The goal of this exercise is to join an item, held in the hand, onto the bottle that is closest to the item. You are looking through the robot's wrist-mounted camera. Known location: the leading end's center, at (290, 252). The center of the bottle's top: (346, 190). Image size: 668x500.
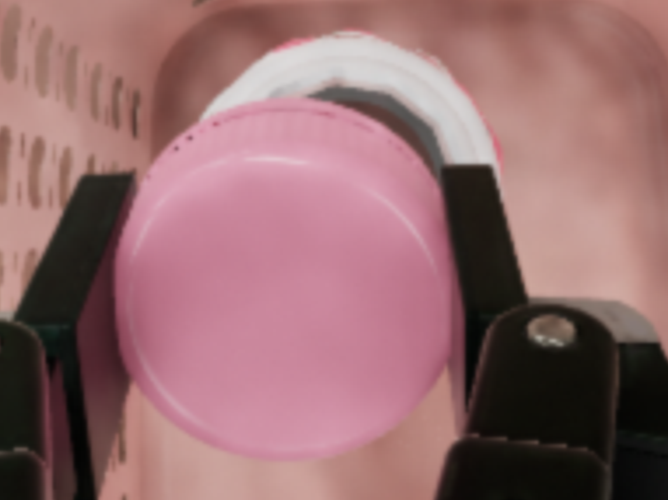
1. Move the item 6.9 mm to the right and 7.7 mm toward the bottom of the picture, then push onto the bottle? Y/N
No. That move goes the wrong way. Swing the item's rear end 23° toward the top of the picture, pivoting on its leading end. Shift the item 6.9 mm to the right and 7.7 mm toward the top of the picture. Then guide it straight on.
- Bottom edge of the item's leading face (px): (291, 396)
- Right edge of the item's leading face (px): (453, 252)
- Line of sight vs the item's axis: 26°
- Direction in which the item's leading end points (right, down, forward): [0.00, -0.27, 0.96]
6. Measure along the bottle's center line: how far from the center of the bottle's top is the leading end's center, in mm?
Can't tell exactly when looking along the axis: about 4 to 24 mm. A side view would help.
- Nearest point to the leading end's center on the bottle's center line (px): (346, 189)
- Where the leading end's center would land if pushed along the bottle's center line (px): (295, 247)
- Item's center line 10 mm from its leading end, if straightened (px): (286, 255)
